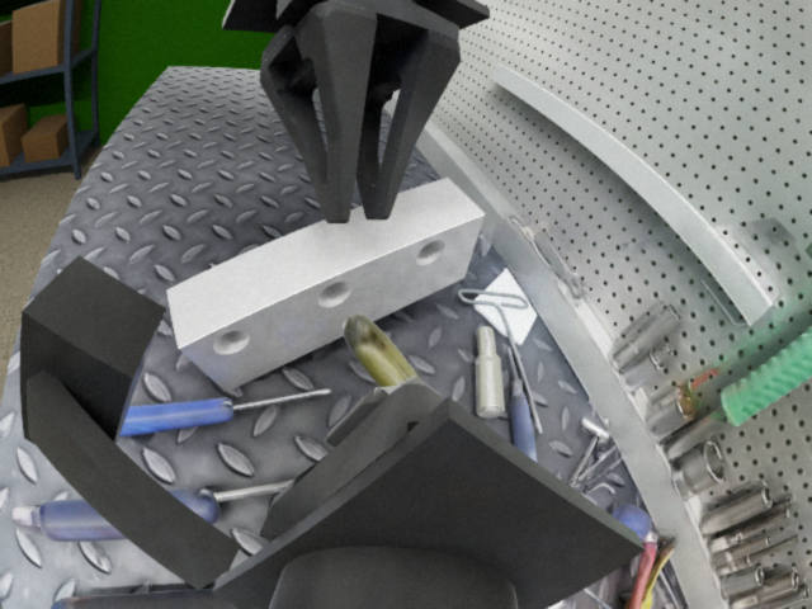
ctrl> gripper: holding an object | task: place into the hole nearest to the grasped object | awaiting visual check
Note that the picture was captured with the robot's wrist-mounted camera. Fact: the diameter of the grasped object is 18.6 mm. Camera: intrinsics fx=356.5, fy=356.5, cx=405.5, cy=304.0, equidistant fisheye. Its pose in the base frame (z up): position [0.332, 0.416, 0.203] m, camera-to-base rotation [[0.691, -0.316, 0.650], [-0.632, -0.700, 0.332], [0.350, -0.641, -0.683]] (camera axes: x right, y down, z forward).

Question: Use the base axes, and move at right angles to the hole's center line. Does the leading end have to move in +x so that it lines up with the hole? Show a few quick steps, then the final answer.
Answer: Move right ≈ 0.0 mm, along [0.85, -0.13, 0.51]
Move away from the camera ≈ -4.7 mm, along [0.51, -0.08, -0.86]
x: 0.0 × 0.85 + -4.7 × 0.51 = -2.4 mm
Answer: no
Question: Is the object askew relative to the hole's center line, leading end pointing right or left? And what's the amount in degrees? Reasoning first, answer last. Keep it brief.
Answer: Leading end at (350, 320)
50 mm back along its center line: (413, 397)
If it were straight, that would be at (401, 404)
The difference has a component of 14.0 px right
At about 2.18 px/mm, that's 14.0 / 2.18 = 6.4 mm
Its rear end leans asin(6.4 / 50) = 7° that way, so its leading end points left
Answer: left, 7°
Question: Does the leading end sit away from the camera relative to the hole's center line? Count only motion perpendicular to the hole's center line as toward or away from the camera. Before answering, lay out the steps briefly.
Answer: Leading end at (350, 320), hole at (335, 294)
Gap along the axis ≈ 15.0 mm
Pushed straight in, it lands at (337, 298)
Its miss has a component of 4.9 px away from the camera
Scale that way ≈ 1.03 px/mm
Offset = 4.9 / 1.03 = 4.8 mm
Answer: yes
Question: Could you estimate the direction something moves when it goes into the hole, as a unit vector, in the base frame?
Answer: [0.16, 0.99, 0.00]
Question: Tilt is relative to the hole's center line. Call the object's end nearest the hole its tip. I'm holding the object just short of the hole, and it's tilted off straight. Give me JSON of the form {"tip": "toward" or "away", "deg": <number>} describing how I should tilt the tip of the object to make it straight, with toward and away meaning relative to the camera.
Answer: {"tip": "away", "deg": 3}
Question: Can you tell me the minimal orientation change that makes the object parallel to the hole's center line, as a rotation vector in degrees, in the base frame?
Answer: [1, 0, -8]
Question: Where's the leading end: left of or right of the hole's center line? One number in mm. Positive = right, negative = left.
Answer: 0.0
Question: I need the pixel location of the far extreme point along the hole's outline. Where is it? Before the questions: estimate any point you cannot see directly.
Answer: (340, 303)
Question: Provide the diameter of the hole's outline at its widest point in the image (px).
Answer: 38 px
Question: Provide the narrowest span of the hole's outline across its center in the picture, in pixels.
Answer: 21 px
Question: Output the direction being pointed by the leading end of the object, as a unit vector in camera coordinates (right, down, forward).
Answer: [-0.63, -0.69, 0.36]
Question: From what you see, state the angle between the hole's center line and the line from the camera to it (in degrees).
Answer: 57°
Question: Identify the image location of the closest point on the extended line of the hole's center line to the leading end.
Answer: (348, 316)
